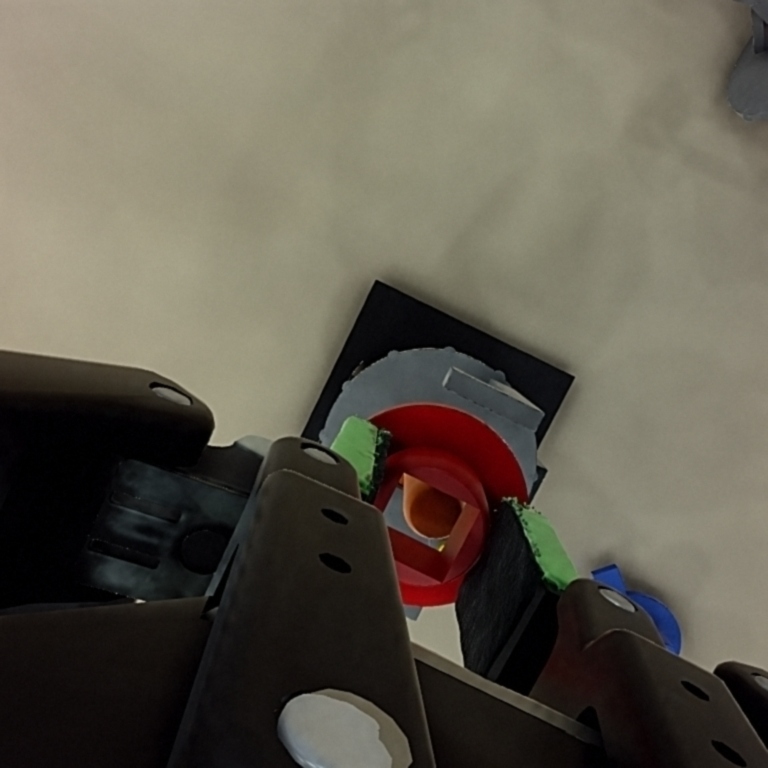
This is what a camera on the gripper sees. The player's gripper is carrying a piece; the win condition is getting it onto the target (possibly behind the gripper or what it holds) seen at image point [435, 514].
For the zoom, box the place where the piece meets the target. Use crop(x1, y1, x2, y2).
crop(180, 350, 520, 690)
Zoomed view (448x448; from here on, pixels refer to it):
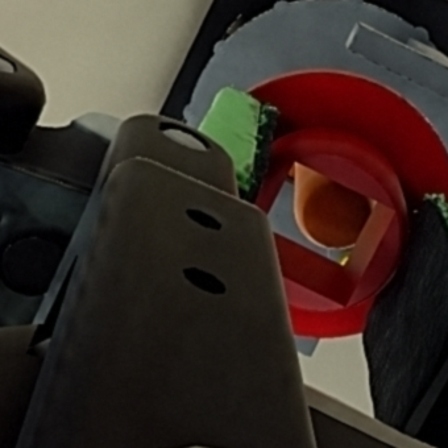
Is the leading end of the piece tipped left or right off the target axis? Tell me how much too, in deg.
right, 2°
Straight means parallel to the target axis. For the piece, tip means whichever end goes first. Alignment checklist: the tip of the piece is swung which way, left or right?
right
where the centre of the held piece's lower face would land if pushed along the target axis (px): (319, 180)
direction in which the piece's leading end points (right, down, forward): [0.06, -0.12, 0.99]
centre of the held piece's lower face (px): (321, 200)
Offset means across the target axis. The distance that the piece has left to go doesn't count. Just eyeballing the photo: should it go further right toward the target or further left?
It should go further right.
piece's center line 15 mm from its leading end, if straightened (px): (323, 230)
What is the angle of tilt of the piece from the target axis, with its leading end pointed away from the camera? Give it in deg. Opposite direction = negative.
-1
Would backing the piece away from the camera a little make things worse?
No
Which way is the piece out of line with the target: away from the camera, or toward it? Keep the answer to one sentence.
It is out of line toward the camera.
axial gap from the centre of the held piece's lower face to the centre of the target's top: 0.0115 m
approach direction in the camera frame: [0.03, -0.11, 0.99]
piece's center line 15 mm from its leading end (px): (320, 232)
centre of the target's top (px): (336, 216)
